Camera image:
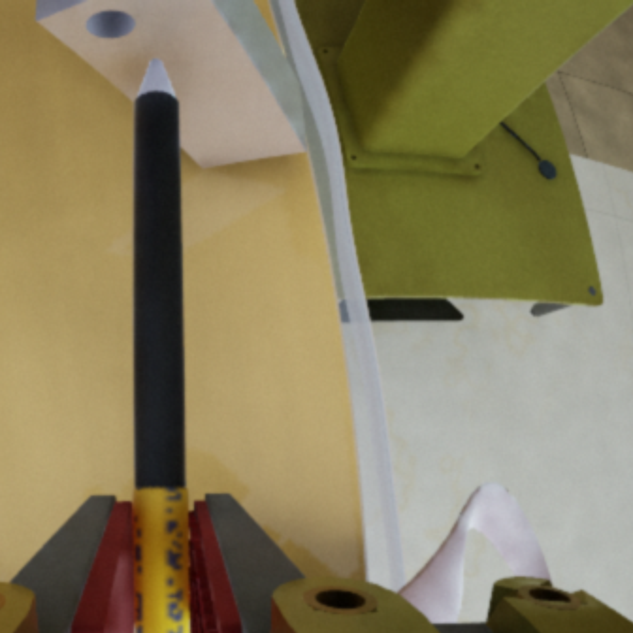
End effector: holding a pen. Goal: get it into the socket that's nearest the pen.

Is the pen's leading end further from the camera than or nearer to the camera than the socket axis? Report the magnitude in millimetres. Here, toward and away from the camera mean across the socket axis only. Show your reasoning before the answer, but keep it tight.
Leading end at (156, 58), socket at (110, 24)
Gap along the axis ≈ 3.6 mm
Pushed straight in, it lands at (155, 46)
Its miss has a component of 23.4 px further from the camera
Scale that way ≈ 2.72 px/mm
Offset = 23.4 / 2.72 = 8.6 mm
=> further, 8.6 mm
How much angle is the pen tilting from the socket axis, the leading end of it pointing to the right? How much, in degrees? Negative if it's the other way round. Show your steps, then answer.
Leading end at (156, 58)
50 mm back along its center line: (157, 253)
If it were straight, that would be at (162, 260)
The difference has a component of 5.3 px to the left
At about 5.36 px/mm, that's 5.3 / 5.36 = 1.0 mm
Its rear end leans asin(1.0 / 50) = 1° that way, so its leading end points to the right
=> 1
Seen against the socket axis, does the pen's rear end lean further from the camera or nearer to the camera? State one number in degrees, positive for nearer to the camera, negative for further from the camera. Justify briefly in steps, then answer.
If it were straight, the pen would be seen about 52° from end-on
It's seen about 48° from end-on
Its rear end leans 52 - 48 = 4° nearer to the camera, so its leading end points further from the camera
=> 4
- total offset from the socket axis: 12.6 mm
